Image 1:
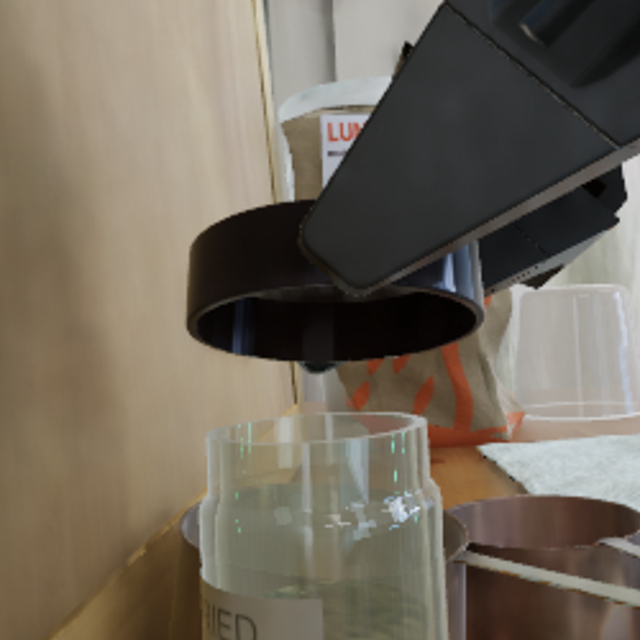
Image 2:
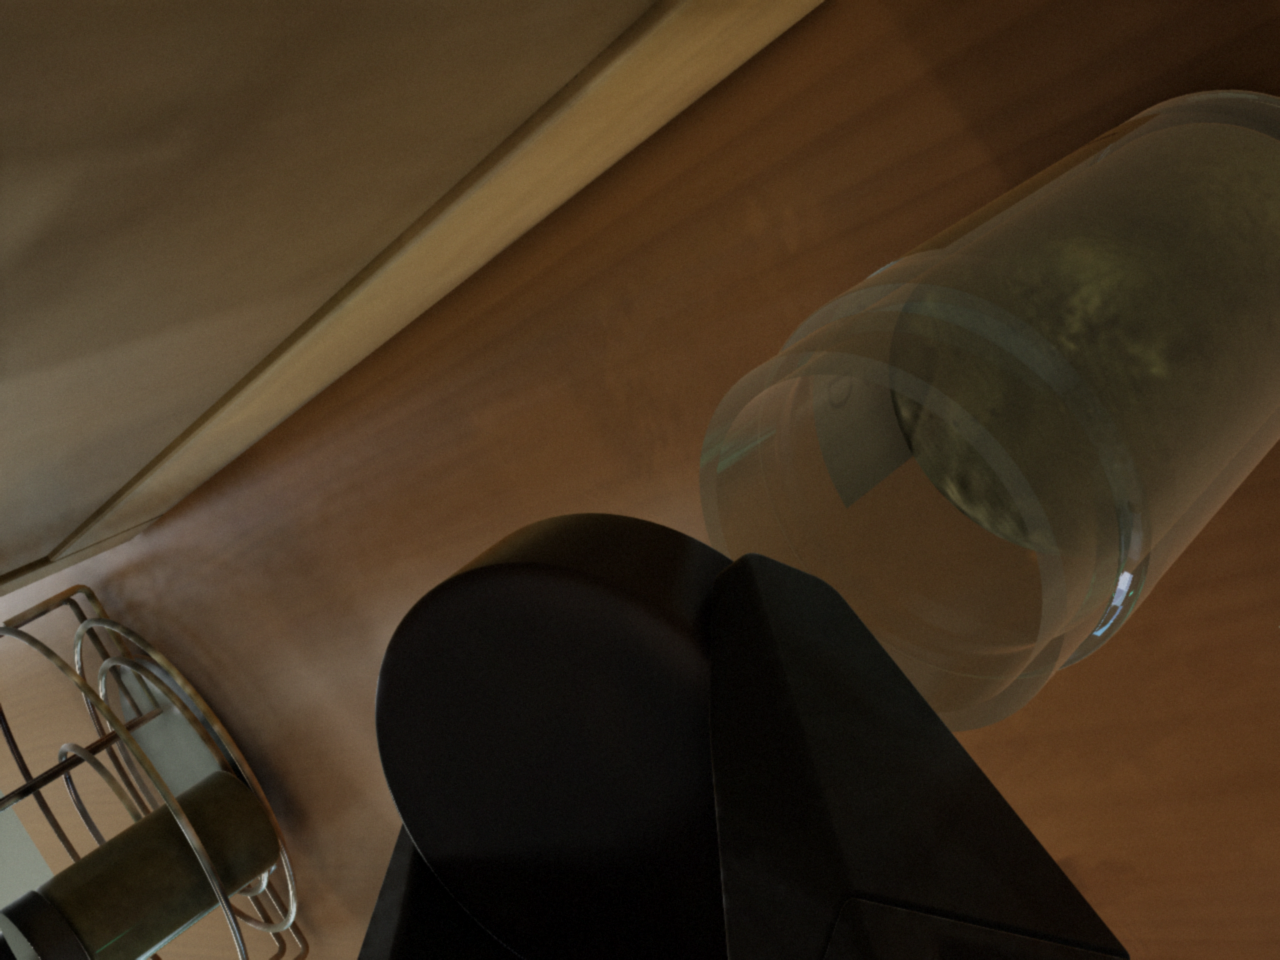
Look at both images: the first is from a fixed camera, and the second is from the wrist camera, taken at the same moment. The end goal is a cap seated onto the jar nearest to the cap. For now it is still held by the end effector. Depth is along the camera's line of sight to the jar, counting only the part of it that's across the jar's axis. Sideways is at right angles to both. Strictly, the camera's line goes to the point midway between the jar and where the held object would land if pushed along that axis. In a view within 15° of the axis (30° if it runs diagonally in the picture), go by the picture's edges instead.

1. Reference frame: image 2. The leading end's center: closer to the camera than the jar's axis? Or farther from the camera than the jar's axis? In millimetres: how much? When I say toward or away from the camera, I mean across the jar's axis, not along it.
farther, 21.3 mm
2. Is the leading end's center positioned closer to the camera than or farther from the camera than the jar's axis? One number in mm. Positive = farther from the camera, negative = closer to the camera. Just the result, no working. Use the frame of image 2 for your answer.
21.3
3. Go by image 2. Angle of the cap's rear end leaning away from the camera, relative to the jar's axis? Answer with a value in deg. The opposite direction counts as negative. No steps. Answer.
-15.4
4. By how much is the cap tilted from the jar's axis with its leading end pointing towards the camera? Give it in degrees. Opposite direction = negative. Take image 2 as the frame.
-15.4
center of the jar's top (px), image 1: (317, 426)
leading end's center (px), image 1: (336, 329)
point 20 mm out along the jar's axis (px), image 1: (311, 310)
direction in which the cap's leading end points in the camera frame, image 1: [0.04, 0.94, -0.35]
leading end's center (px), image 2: (638, 729)
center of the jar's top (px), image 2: (865, 550)
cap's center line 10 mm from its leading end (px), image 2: (585, 787)
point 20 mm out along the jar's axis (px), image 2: (727, 666)
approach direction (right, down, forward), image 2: [0.65, -0.43, 0.62]
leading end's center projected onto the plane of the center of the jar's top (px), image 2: (746, 639)
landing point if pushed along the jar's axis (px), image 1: (342, 443)
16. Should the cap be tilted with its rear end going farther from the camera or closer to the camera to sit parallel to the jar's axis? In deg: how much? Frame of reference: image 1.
closer, 16.1 degrees
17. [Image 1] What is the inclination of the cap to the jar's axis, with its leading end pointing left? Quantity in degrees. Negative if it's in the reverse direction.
1.7
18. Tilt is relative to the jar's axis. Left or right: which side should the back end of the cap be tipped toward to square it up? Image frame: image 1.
Left
